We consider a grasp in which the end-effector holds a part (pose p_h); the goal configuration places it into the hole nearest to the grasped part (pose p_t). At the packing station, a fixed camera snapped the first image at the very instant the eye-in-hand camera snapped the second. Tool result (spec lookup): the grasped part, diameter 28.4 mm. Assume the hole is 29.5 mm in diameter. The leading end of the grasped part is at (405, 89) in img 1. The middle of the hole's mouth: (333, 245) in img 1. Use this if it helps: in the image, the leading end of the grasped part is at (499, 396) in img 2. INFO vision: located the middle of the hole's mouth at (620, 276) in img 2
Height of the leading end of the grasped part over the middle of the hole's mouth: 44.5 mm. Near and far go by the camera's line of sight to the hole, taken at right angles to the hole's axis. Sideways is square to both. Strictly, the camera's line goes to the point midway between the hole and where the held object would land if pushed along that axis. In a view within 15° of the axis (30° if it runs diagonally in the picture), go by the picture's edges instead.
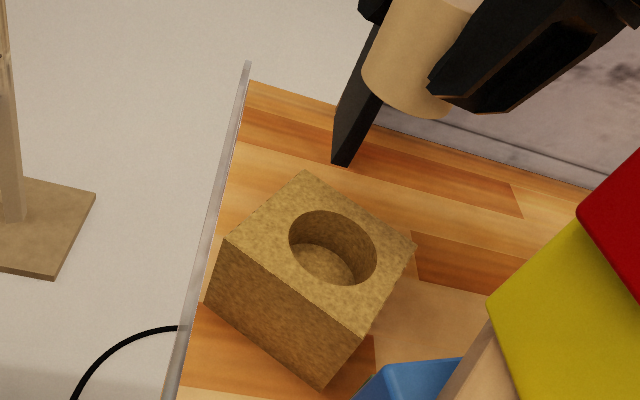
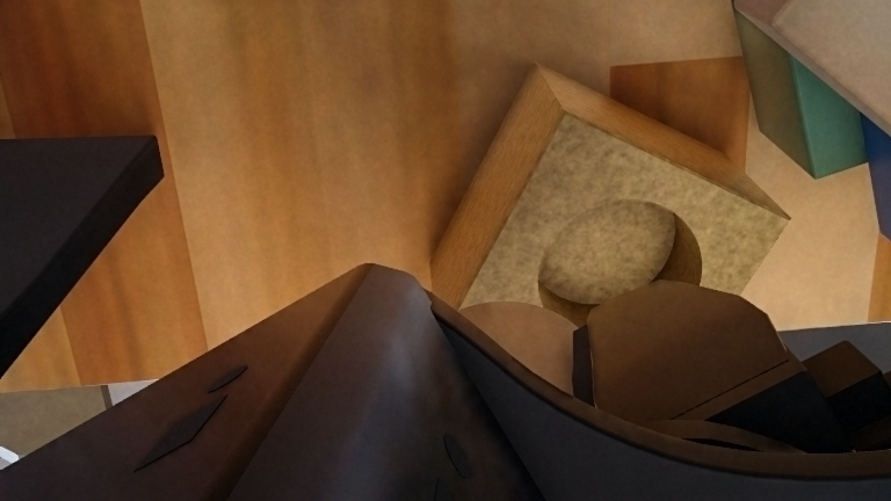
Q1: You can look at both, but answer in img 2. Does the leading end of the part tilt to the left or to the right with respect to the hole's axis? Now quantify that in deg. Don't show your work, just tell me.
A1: 0 deg

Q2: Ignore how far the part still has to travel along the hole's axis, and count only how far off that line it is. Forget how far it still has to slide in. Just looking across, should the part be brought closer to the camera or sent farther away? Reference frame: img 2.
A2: farther away

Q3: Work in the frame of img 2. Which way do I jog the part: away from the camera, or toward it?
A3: away
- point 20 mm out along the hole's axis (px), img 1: (358, 202)
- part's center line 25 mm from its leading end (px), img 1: (449, 8)
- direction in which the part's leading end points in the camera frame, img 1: [-0.34, 0.68, 0.65]
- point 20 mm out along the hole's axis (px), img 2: (647, 330)
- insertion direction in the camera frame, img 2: [-0.05, -0.41, 0.91]
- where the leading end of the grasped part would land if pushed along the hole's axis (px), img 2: (473, 257)
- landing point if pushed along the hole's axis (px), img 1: (348, 193)
